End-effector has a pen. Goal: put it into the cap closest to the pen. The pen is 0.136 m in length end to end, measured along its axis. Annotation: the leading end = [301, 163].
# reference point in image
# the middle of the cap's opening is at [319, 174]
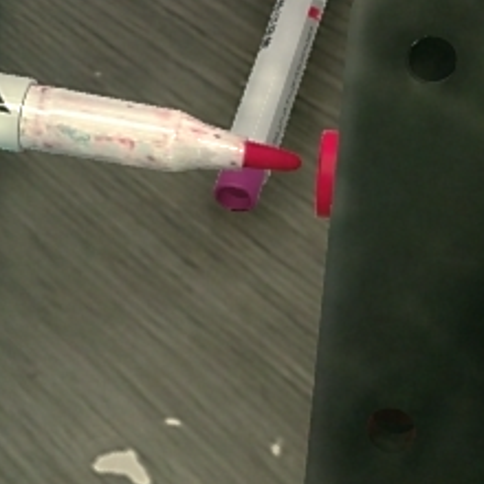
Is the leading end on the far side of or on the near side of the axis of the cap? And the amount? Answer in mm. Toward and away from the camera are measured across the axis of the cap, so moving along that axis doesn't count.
Hard to tell from this view: probably between 2.0 mm to the near side and 23.0 mm to the far side. A closer look or another angle would help.
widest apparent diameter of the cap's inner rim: 74 px
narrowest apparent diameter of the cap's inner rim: 3 px
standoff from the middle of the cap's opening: 2.6 mm
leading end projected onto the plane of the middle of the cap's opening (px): [322, 165]
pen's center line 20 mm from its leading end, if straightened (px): [144, 150]
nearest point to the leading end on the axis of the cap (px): [298, 172]
